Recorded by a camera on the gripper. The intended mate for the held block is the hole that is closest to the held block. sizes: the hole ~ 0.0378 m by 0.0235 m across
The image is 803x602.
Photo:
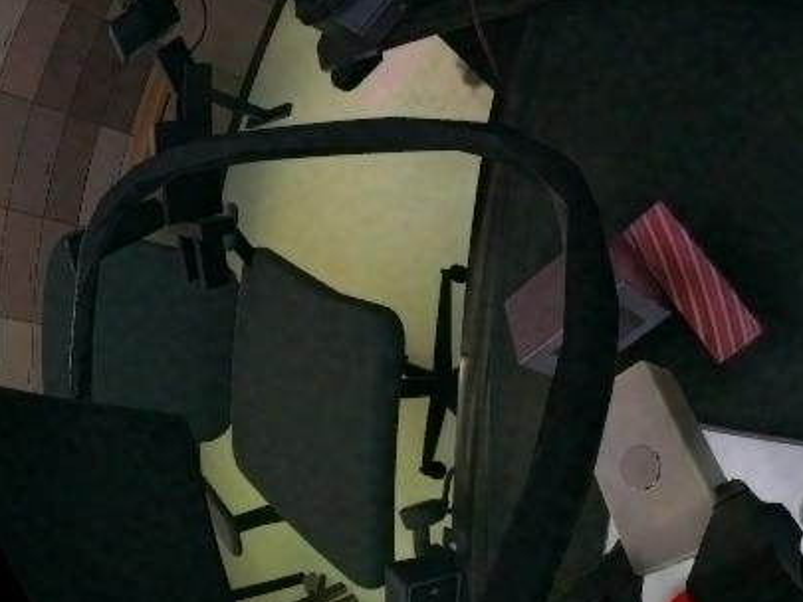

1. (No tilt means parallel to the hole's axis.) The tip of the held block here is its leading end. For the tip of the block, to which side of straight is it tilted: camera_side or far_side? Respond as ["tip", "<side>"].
["tip", "camera_side"]
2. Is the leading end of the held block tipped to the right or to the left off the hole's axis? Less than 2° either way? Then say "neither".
neither
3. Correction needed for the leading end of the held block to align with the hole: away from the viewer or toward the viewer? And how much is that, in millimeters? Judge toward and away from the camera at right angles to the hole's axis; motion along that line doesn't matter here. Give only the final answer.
away, 4.3 mm
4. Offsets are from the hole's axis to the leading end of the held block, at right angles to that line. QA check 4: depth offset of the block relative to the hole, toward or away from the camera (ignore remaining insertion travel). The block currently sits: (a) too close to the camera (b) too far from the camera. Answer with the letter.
a
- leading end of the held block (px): x=620, y=386
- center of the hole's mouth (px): x=599, y=337
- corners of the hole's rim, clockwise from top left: x=549, y=353, x=616, y=302, x=647, y=321, x=584, y=367
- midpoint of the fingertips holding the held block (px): x=679, y=511
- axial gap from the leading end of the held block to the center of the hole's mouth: 28.5 mm
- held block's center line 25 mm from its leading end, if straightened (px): x=643, y=442
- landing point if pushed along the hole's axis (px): x=598, y=331
